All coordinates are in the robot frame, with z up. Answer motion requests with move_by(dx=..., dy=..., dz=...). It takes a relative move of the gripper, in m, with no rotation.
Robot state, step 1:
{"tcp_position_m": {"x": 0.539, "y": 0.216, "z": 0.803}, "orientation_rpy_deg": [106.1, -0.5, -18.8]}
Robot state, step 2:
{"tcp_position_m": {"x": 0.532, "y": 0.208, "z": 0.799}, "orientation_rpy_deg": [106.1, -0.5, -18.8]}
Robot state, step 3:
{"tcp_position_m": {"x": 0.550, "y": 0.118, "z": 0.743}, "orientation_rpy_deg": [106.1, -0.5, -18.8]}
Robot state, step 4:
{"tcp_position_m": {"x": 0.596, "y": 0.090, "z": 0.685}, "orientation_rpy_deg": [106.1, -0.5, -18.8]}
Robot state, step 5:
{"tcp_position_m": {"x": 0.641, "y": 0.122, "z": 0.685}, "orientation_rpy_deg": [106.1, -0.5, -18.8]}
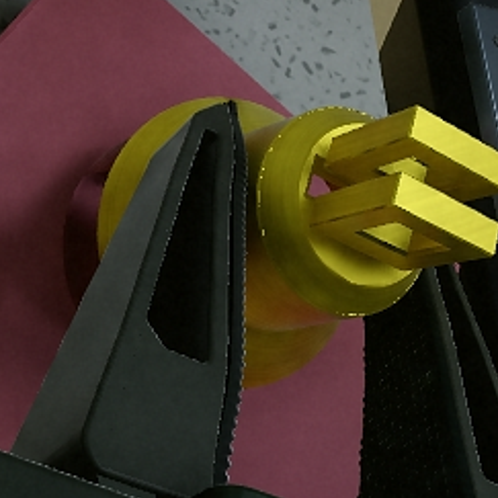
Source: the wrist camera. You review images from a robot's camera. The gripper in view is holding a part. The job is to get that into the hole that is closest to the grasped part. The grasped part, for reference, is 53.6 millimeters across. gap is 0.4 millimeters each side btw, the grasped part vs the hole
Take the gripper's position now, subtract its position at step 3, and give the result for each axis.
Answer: {"x": 0.091, "y": 0.004, "z": -0.058}
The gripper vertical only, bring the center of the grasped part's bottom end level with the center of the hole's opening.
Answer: move_by(dx=0.000, dy=0.000, dz=-0.017)
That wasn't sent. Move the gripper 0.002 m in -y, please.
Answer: move_by(dx=0.000, dy=-0.002, dz=0.000)
